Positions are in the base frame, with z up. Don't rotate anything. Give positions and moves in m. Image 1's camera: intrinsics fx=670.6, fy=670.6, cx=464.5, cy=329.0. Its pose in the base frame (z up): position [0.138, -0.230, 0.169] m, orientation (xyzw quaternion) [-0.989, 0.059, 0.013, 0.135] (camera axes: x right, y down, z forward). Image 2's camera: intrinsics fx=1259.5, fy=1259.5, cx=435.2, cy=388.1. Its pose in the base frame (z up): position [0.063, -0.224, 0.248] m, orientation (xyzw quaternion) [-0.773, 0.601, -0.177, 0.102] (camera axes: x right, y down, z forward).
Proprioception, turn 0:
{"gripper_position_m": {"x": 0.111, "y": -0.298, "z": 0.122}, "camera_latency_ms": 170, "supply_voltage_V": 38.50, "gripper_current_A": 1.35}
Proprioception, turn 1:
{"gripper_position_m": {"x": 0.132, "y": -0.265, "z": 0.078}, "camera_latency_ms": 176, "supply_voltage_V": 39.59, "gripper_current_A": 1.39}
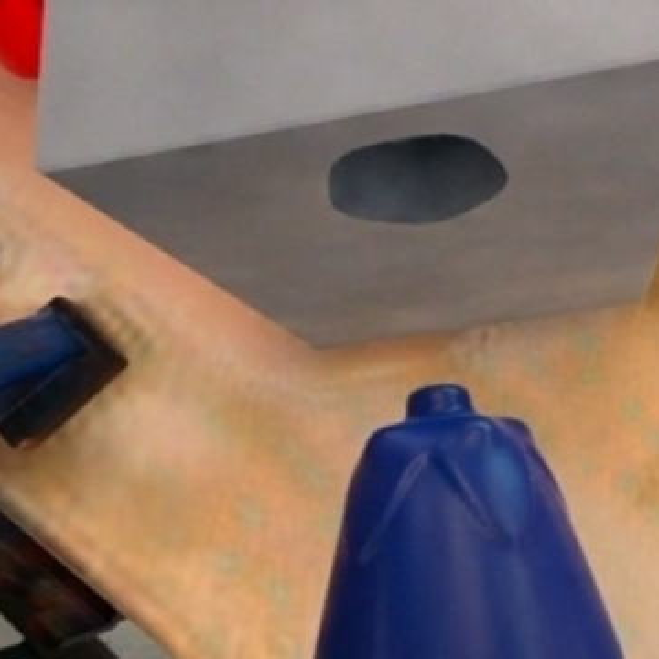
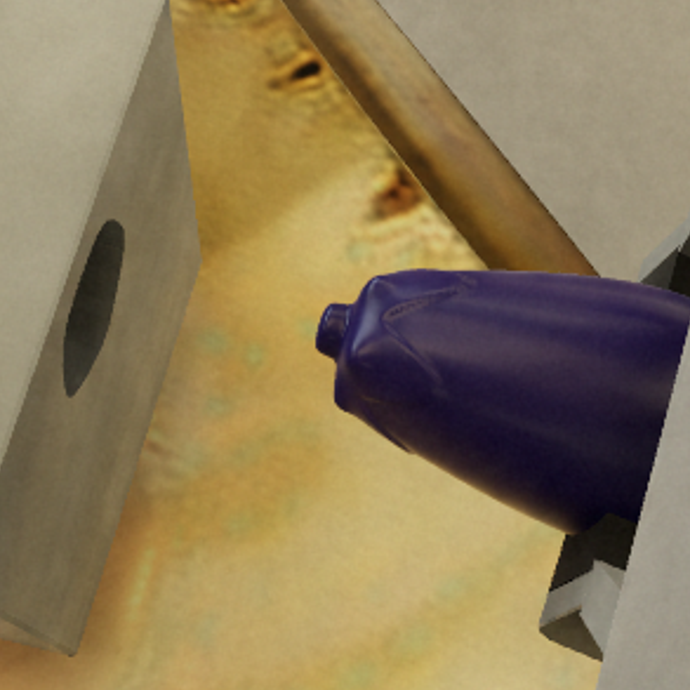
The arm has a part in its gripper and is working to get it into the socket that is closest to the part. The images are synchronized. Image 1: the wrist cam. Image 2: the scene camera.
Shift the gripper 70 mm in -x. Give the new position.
{"x": 0.062, "y": -0.265, "z": 0.078}
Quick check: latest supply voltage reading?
39.59 V
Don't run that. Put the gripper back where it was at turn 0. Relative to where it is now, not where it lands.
{"x": -0.021, "y": -0.033, "z": 0.044}
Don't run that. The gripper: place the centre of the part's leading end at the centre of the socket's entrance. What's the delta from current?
{"x": -0.001, "y": 0.031, "z": -0.012}
